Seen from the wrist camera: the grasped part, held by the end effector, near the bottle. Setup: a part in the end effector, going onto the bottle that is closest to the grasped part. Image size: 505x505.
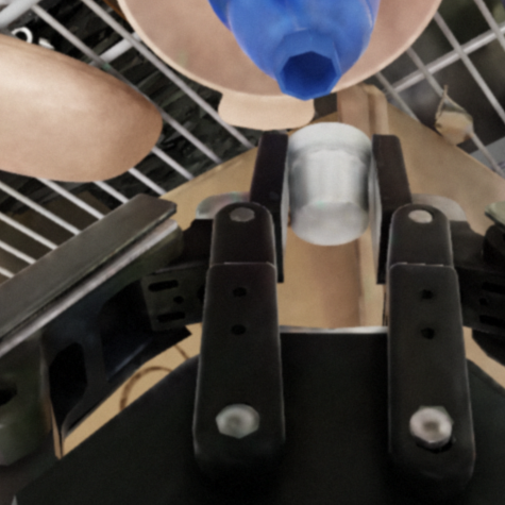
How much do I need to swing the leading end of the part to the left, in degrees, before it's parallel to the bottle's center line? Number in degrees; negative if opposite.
+4
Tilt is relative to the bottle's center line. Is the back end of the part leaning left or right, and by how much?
Left, 4°
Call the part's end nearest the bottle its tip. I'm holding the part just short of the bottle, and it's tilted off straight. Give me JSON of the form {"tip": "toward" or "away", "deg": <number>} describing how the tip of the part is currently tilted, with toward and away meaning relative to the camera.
{"tip": "toward", "deg": 5}
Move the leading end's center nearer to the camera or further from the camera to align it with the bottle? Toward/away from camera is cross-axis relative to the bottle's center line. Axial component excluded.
Nearer
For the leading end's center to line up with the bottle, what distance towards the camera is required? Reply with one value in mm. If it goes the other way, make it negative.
+4.6
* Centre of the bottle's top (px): [308, 74]
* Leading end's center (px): [327, 152]
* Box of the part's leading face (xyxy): [281, 121, 373, 180]
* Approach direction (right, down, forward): [-0.10, -0.71, 0.69]
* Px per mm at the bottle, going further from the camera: 2.7
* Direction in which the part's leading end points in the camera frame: [-0.04, -0.78, 0.63]
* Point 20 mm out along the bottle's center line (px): [314, 121]
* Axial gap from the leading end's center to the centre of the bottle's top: 27.8 mm
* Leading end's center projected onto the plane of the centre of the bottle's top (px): [317, 85]
